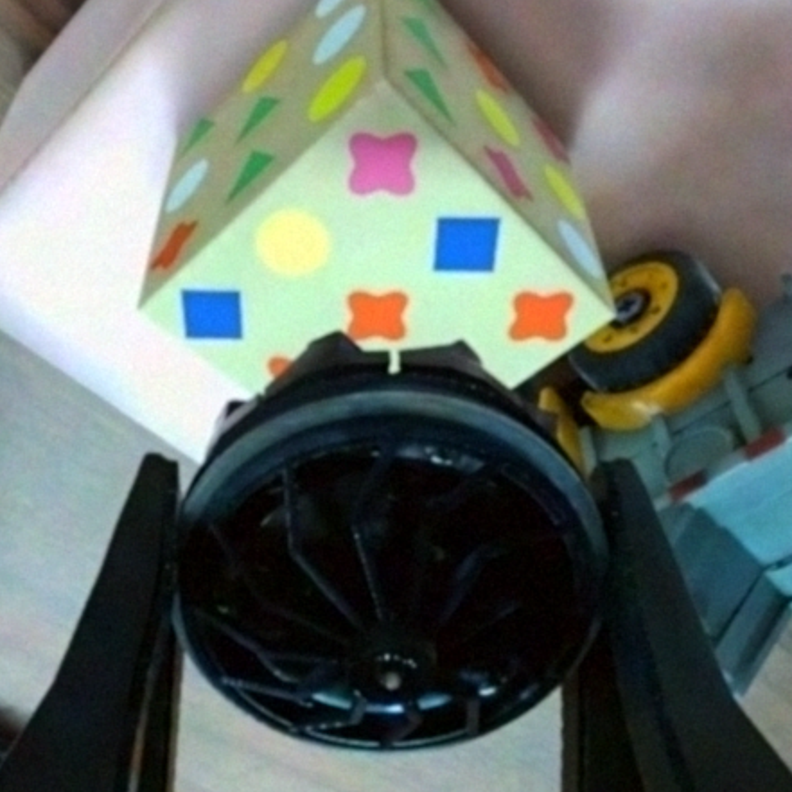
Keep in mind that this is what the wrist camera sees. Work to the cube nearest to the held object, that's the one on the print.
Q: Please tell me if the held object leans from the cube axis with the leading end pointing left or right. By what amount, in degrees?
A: 1° left

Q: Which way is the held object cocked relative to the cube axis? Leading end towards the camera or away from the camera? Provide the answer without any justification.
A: away

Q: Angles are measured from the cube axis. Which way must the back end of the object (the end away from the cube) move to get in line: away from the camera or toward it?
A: Away from the camera
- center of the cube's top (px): (376, 316)
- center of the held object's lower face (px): (385, 491)
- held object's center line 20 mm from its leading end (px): (390, 579)
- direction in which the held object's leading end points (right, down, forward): [0.00, -0.55, 0.84]
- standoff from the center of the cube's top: 40 mm
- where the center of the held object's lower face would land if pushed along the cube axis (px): (379, 315)
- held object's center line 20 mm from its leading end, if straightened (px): (389, 607)
